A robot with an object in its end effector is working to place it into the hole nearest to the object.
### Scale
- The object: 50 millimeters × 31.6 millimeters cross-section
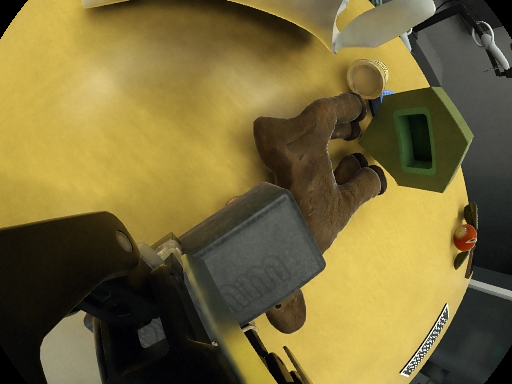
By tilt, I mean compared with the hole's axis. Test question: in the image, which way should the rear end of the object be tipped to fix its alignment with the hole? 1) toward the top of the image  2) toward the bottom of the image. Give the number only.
1
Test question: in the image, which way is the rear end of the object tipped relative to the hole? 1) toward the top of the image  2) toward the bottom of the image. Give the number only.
2
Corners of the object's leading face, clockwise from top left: [265, 179], [291, 188], [329, 266], [301, 244]
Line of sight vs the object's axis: 76°
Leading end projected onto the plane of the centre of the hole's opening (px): [423, 151]
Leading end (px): [298, 222]
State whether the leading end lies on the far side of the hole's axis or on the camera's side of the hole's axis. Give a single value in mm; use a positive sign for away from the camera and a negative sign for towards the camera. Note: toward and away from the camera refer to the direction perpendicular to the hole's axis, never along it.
-3.2
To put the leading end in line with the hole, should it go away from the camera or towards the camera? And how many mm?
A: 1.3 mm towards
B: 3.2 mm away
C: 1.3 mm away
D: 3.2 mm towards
B
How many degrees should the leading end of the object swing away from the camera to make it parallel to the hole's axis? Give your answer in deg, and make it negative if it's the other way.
9
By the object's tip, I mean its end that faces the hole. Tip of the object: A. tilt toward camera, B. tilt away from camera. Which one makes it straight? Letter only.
B
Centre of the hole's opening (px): [415, 141]
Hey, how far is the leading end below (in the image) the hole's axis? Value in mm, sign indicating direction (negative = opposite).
11.2
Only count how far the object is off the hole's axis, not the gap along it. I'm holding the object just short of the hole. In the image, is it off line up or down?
down
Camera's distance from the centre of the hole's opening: 21.7 cm
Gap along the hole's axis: 150.7 mm
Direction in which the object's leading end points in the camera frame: [0.82, -0.55, 0.16]
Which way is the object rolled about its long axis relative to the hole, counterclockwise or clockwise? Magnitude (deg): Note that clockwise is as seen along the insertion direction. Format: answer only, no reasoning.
0°
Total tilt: 14°
